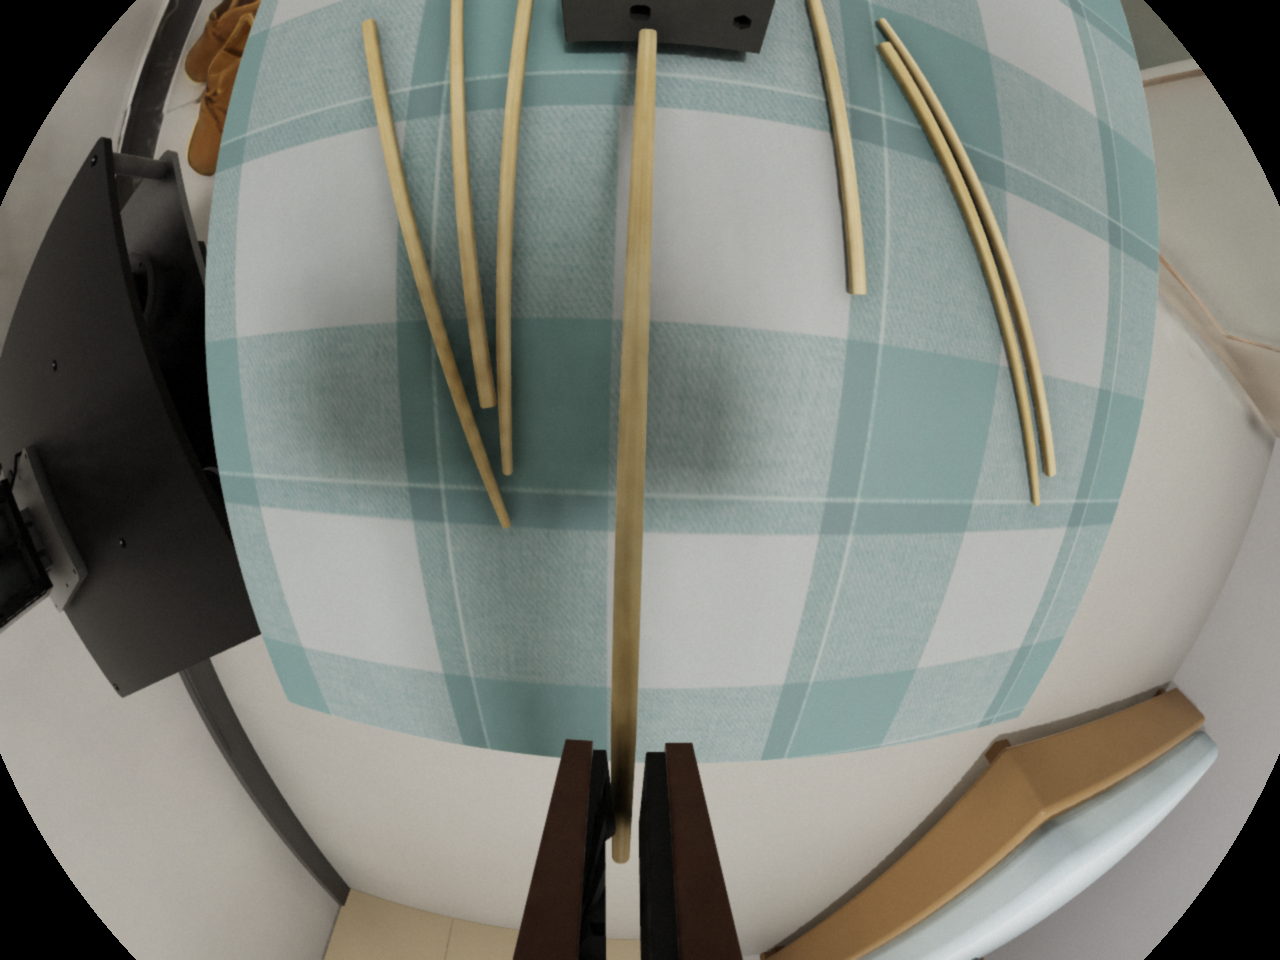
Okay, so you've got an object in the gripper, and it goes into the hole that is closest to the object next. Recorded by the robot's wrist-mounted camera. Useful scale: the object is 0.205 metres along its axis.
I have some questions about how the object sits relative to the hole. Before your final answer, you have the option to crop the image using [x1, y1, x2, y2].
[590, 0, 700, 110]
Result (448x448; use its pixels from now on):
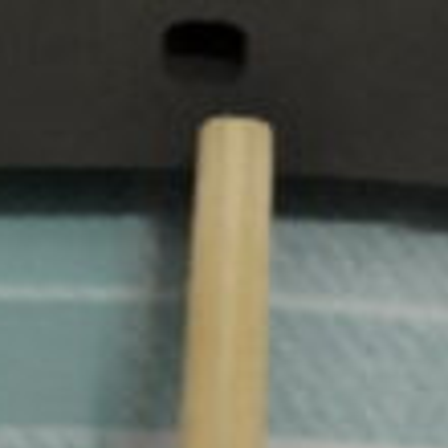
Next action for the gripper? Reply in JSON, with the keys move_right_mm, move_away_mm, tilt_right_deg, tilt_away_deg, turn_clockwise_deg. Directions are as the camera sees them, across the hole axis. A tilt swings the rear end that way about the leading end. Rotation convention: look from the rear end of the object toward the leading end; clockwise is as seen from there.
{"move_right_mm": -2.5, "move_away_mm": -5.2, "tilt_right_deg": 0, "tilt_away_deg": 3, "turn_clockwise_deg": 0}
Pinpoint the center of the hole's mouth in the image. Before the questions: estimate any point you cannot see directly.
[204, 52]
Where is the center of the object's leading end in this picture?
[235, 141]
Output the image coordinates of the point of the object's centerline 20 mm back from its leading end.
[229, 278]
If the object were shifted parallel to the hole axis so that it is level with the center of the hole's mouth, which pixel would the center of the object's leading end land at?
[236, 107]
